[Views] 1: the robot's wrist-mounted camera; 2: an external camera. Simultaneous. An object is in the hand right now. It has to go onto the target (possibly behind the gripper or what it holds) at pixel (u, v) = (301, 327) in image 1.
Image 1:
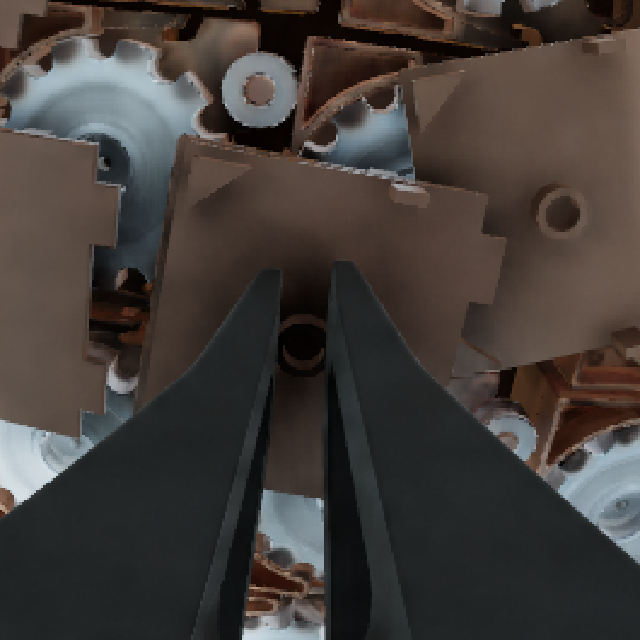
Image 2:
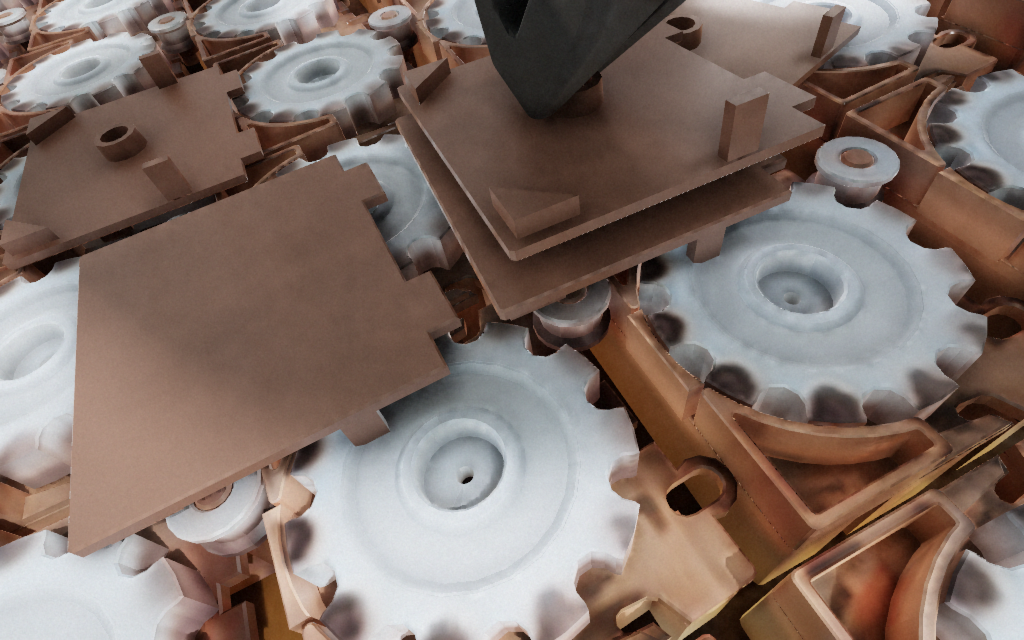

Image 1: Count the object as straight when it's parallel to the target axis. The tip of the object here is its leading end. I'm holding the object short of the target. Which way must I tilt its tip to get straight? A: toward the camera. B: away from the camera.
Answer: A
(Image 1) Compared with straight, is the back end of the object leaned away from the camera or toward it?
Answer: Toward the camera
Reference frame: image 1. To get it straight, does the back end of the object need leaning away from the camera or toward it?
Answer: Away from the camera
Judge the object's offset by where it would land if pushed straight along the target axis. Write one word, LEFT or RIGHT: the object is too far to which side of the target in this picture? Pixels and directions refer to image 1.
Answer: RIGHT
